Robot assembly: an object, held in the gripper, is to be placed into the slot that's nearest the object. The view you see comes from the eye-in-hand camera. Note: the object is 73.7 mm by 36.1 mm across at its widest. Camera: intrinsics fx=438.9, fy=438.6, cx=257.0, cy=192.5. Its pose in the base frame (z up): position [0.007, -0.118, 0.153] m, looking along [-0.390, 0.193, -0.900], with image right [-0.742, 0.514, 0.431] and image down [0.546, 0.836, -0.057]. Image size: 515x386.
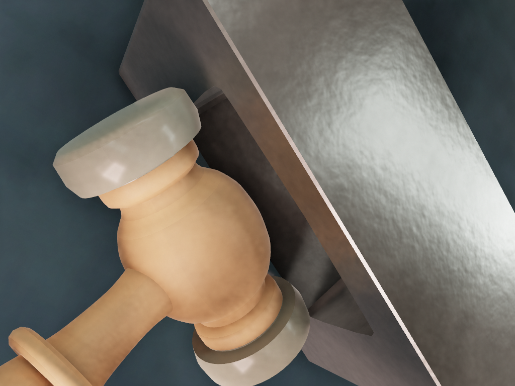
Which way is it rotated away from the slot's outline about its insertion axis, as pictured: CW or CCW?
CW
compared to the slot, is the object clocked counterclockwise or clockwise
clockwise
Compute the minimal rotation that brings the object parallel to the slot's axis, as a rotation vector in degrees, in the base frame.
[0, 13, -5]
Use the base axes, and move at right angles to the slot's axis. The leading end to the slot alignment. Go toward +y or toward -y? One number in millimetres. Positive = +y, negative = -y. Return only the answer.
+8.5
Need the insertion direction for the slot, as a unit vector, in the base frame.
[-1.00, 0.00, 0.00]
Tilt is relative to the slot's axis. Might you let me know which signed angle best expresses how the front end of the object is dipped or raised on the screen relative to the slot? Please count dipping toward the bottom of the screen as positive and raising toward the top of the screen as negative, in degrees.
-8°
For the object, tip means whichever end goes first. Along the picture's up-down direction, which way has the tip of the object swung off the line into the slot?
Upward
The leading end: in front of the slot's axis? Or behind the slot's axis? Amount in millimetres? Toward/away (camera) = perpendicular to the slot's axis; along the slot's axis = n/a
2.9 mm behind
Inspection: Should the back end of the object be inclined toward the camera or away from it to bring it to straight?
The back end should be inclined 12° away from the camera.
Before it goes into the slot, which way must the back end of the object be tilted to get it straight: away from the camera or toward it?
The back end must be tilted 12° away from the camera.
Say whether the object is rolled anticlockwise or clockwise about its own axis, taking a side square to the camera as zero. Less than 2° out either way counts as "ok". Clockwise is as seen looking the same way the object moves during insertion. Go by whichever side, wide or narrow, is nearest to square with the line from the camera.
clockwise
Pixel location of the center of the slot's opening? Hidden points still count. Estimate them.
(270, 219)
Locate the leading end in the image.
(238, 200)
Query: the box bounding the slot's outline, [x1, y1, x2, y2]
[177, 78, 381, 341]
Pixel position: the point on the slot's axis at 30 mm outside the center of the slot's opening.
(181, 288)
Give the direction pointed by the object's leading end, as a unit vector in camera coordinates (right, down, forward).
[0.58, -0.58, 0.57]
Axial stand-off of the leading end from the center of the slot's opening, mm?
3.0 mm
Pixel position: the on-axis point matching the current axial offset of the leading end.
(262, 226)
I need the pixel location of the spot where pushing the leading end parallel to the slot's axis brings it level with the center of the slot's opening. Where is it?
(246, 194)
